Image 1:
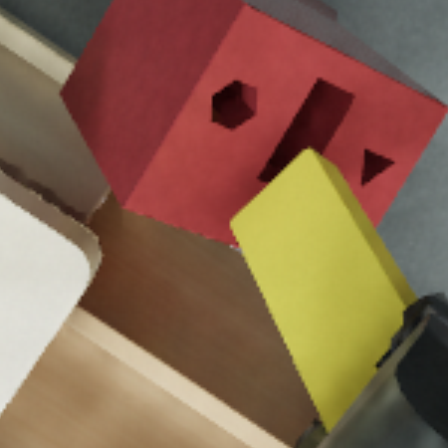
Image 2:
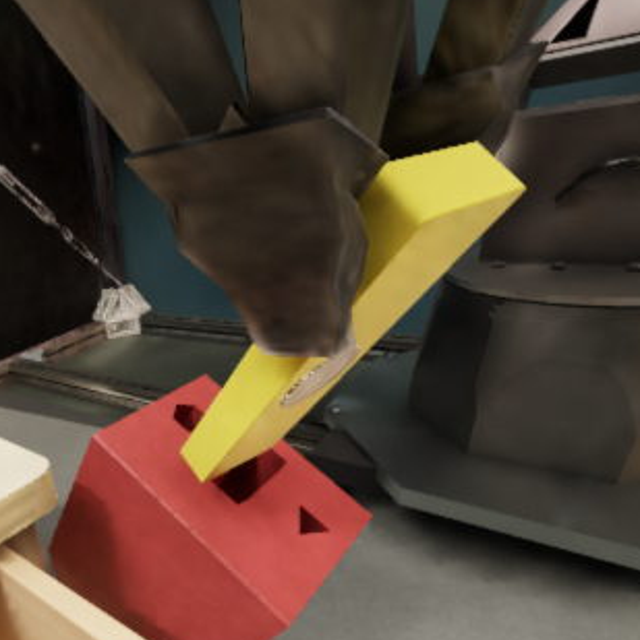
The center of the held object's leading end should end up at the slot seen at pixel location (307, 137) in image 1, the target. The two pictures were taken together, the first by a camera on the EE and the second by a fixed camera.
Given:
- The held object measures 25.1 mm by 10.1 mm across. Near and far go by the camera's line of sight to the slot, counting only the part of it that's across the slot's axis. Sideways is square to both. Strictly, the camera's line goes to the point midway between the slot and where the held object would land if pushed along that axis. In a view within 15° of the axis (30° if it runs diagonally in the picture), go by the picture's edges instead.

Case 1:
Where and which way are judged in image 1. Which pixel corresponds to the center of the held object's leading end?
(281, 191)

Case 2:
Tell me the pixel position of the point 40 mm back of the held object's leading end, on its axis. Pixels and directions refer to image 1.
(359, 335)

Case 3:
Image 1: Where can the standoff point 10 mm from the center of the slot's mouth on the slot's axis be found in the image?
(327, 157)

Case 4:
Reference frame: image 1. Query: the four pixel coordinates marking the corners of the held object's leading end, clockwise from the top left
(227, 220), (309, 144), (334, 161), (254, 235)

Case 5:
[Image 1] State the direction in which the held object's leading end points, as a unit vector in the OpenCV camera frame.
[-0.38, -0.53, 0.76]

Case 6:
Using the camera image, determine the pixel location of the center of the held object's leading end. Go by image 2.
(226, 450)

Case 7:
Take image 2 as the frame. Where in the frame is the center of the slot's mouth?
(248, 468)

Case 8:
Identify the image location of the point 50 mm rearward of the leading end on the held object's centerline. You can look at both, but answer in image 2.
(342, 312)

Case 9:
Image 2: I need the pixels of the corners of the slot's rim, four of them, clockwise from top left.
(204, 474), (255, 435), (288, 463), (239, 506)

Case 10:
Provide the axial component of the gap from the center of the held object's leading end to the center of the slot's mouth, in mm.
9.1 mm

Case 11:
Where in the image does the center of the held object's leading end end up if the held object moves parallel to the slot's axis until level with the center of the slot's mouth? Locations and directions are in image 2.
(211, 472)

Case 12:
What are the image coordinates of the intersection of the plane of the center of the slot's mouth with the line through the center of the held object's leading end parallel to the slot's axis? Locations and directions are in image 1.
(264, 171)

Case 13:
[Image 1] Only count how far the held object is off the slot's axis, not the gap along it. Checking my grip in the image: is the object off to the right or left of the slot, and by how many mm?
Left, 12.6 mm

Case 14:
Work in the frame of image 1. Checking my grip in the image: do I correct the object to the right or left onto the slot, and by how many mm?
Right, 12.6 mm

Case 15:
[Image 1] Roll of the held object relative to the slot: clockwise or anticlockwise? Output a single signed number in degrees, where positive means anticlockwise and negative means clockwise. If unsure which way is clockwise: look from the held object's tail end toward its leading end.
-10

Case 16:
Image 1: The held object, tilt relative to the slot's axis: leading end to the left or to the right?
right

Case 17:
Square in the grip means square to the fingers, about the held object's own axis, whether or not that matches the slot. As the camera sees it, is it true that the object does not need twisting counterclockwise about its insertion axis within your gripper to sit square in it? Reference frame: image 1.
No

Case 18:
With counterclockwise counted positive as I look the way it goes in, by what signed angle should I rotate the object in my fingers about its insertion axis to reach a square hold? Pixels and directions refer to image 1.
11°

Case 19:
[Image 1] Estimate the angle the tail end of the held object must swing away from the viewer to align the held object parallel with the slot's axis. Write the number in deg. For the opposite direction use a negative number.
-9

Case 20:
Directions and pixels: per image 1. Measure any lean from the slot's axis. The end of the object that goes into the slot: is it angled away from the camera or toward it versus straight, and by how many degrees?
Toward the camera, 9°
